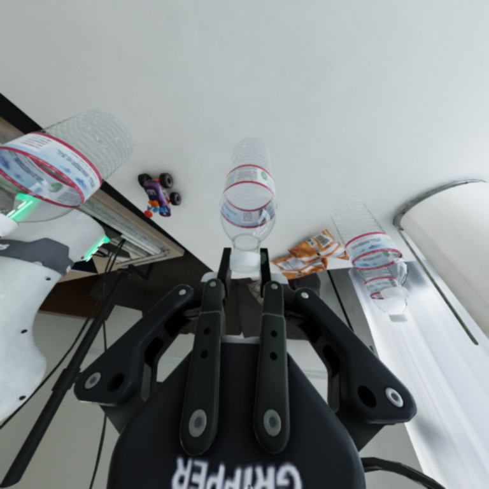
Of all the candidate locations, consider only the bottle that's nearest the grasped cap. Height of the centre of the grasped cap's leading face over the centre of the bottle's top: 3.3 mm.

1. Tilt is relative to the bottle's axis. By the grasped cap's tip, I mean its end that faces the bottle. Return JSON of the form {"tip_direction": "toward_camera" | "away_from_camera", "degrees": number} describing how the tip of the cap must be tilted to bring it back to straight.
{"tip_direction": "away_from_camera", "degrees": 11}
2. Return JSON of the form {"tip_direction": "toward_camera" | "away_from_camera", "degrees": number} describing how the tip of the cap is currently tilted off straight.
{"tip_direction": "toward_camera", "degrees": 11}
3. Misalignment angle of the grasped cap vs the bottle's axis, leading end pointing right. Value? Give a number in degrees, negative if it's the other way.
-1
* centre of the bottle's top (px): [245, 252]
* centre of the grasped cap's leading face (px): [245, 257]
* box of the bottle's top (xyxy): [233, 245, 258, 258]
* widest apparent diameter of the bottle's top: 25 px
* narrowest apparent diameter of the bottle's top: 14 px
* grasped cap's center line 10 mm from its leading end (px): [245, 268]
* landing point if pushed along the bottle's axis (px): [245, 253]
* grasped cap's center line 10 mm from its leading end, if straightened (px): [245, 267]
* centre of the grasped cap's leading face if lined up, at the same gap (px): [245, 255]
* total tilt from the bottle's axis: 11°
